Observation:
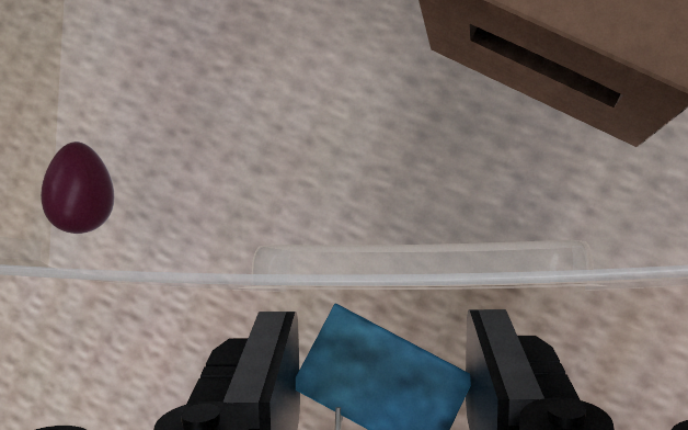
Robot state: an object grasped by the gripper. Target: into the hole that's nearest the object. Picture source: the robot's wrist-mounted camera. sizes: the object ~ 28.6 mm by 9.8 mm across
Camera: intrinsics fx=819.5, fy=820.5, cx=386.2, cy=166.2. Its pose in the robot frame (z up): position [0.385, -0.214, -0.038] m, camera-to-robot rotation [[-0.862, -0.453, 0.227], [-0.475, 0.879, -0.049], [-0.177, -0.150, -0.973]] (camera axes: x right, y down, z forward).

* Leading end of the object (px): [403, 340]
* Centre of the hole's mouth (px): [543, 66]
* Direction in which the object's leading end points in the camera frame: [0.46, -0.86, 0.23]
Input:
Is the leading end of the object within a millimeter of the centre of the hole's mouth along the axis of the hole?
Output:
No
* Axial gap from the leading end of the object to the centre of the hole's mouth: 58.2 mm
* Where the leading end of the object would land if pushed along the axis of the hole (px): [542, 66]
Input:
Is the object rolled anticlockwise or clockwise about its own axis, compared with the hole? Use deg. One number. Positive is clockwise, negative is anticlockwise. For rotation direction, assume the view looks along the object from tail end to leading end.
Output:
2
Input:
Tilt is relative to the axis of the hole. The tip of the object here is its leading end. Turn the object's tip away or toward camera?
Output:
toward
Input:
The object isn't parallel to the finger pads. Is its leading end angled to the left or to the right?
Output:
Right
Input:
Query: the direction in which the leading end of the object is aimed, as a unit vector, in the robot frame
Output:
[0.05, -0.98, -0.18]
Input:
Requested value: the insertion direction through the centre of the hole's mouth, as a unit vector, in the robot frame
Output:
[0.02, -1.00, 0.00]
